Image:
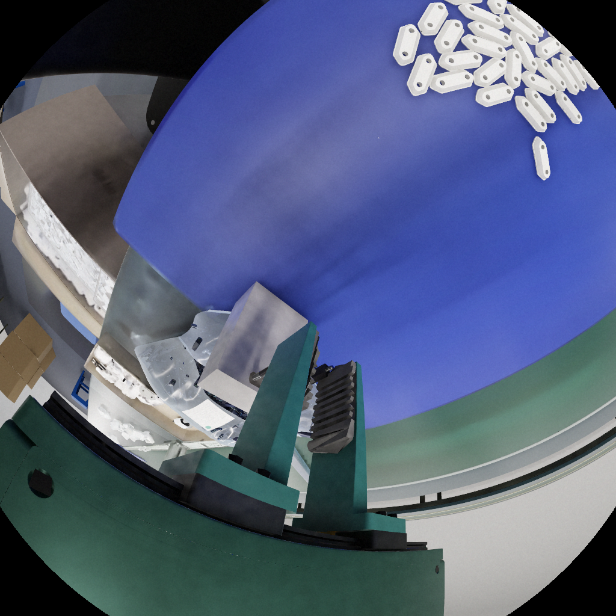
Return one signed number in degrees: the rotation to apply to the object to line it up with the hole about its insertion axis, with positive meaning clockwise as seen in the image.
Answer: -6
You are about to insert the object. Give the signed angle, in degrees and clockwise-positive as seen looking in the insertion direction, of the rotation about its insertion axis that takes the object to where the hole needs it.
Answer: -6°
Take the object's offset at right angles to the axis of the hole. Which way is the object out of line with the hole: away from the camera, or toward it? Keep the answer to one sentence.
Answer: It is out of line toward the camera.
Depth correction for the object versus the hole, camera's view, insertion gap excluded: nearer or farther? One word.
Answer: farther
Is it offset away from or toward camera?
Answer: Toward
